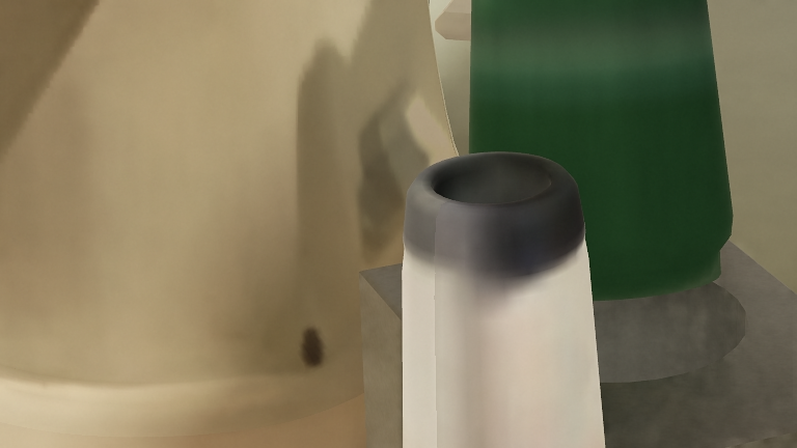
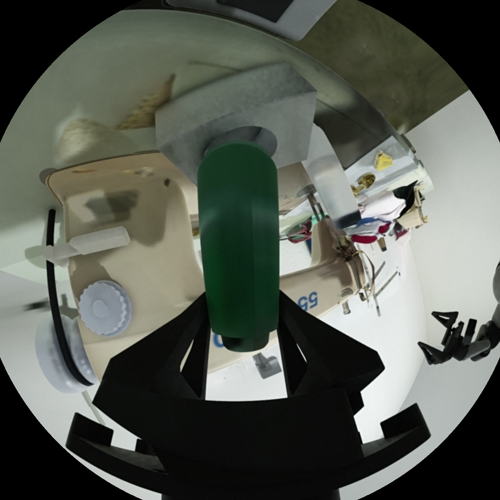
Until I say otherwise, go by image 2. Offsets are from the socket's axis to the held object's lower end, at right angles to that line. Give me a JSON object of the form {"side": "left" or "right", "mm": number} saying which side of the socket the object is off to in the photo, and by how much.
{"side": "left", "mm": 5.4}

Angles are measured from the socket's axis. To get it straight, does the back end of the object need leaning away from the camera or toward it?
Away from the camera

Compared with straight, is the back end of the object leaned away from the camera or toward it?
Toward the camera

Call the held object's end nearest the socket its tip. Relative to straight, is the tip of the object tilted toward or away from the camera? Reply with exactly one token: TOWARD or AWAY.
AWAY

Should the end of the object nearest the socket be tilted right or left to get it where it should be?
left

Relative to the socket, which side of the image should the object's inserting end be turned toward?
Left
